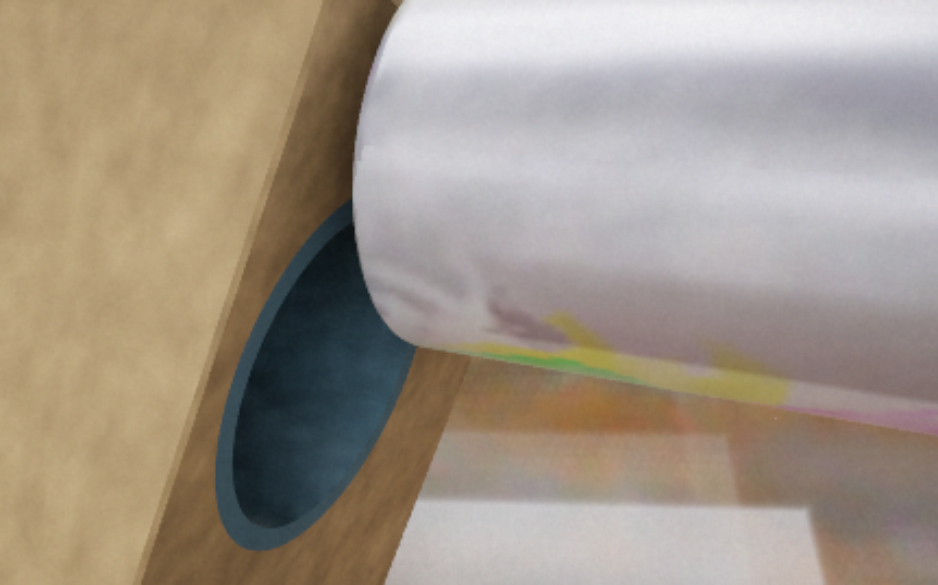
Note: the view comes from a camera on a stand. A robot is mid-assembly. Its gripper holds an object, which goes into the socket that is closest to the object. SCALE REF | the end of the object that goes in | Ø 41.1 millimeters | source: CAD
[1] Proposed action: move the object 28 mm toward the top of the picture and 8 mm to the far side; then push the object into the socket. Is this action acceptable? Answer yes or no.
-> No. That move goes the wrong way. Swing the object's tail end 11° toward the bottom of the picture and 6° to the far side, pivoting on its leading end. Shift the object 28 mm toward the bottom of the picture and 8 mm to the far side. Then push it straight in.
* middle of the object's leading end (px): x=443, y=163
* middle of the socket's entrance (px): x=334, y=376
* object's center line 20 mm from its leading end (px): x=621, y=174
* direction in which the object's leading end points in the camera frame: [-0.81, -0.20, 0.55]
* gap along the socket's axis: 6 mm
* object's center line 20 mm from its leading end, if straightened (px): x=614, y=217
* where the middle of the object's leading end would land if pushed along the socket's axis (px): x=393, y=147
